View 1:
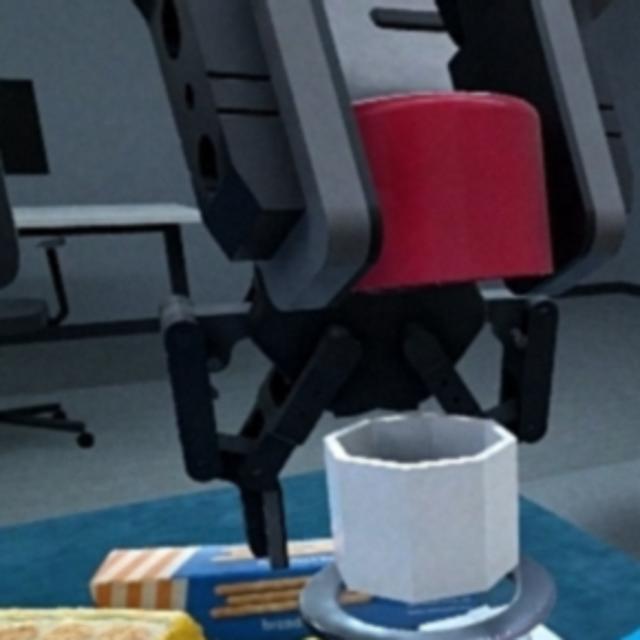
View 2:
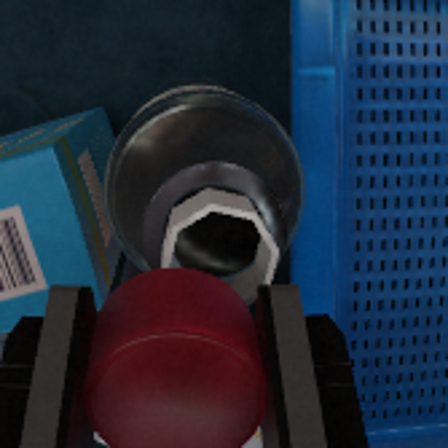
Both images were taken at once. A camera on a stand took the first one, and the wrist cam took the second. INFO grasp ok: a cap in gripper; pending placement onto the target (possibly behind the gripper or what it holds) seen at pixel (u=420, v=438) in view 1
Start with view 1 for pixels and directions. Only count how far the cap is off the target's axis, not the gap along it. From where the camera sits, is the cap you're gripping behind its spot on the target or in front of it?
Behind

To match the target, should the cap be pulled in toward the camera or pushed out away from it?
Pulled in

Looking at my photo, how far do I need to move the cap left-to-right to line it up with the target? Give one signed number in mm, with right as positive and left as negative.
-3.8 mm

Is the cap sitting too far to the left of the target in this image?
No

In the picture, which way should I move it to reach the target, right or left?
left

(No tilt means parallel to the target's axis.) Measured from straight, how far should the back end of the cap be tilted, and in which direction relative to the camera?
8°, toward the camera

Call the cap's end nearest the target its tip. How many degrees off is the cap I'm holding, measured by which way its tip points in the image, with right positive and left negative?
4°

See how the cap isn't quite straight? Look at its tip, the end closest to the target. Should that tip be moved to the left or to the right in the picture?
Left
